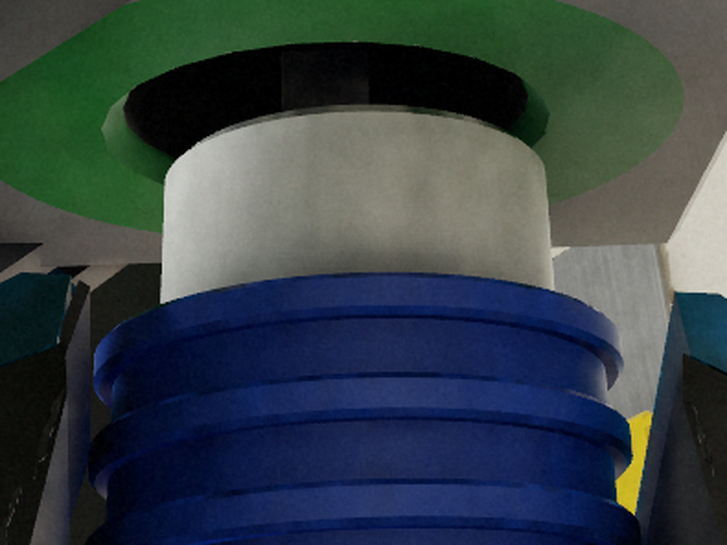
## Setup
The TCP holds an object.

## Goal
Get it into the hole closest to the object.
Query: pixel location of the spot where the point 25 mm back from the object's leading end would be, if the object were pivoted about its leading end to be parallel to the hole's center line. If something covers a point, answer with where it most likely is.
(370, 481)
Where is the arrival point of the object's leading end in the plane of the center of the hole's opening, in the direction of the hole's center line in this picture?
(355, 158)
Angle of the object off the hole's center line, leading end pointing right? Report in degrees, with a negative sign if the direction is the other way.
1
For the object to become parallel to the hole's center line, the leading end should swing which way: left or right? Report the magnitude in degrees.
left, 1°
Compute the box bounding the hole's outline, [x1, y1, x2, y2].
[110, 43, 535, 198]
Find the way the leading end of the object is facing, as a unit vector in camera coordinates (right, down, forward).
[-0.04, -0.86, 0.52]
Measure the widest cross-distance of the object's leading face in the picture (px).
379 px
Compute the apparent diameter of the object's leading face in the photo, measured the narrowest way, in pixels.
135 px
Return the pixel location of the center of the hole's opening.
(325, 129)
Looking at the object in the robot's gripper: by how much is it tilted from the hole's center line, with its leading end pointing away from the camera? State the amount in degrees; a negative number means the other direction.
1
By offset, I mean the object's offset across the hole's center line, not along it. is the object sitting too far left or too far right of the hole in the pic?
too far right
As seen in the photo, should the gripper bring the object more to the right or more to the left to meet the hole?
It should bring it more to the left.
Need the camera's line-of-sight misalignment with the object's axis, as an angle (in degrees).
69°
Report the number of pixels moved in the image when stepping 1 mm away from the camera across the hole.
4.4
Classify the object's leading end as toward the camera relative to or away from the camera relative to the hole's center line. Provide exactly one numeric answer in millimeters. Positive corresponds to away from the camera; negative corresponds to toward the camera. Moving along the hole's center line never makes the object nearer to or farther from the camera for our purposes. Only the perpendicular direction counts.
7.3
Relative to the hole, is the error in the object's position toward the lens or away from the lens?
Away from the lens
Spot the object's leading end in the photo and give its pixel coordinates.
(355, 173)
